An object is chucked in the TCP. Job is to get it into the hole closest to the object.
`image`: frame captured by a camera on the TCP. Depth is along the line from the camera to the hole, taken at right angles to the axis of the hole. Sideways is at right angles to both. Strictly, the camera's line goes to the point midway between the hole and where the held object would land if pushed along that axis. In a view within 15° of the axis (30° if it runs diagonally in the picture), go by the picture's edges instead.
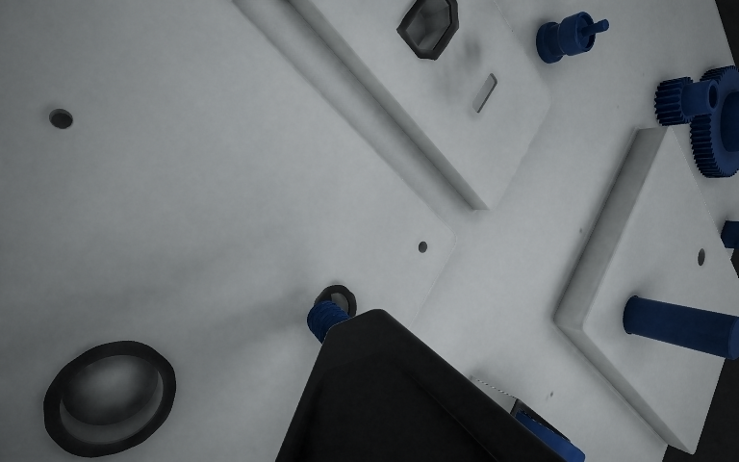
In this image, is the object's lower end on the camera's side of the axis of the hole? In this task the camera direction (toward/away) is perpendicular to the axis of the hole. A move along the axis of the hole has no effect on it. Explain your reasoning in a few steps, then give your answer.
Leading end at [323, 316], hole at [335, 310]
Gap along the axis ≈ 7.8 mm
Pushed straight in, it lands at [308, 309]
Its miss has a component of 24.9 px towards the camera
Scale that way ≈ 3.48 px/mm
Offset = 24.9 / 3.48 = 7.2 mm
Final answer: Yes
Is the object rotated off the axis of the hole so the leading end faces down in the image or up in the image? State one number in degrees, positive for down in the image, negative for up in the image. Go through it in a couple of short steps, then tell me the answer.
Leading end at [323, 316]
10 mm back along its center line: [340, 333]
If it were straight, that would be at [345, 328]
The difference has a component of 7.0 px down in the image
At about 4.97 px/mm, that's 7.0 / 4.97 = 1.4 mm
Its rear end leans asin(1.4 / 10) = 8° that way, so its leading end points up in the image
Final answer: -8
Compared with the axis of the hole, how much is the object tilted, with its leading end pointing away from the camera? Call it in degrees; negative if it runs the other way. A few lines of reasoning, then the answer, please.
Leading end at [323, 316]
10 mm back along its center line: [340, 333]
If it were straight, that would be at [345, 328]
The difference has a component of 1.5 px towards the camera
At about 3.99 px/mm, that's 1.5 / 3.99 = 0.4 mm
Its rear end leans asin(0.4 / 10) = 2° that way, so its leading end points away from the camera
Final answer: +2
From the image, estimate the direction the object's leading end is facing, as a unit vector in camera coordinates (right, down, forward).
[-0.46, -0.18, 0.87]
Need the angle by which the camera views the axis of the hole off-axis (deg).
32
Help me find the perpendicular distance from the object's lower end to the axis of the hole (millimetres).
7.6
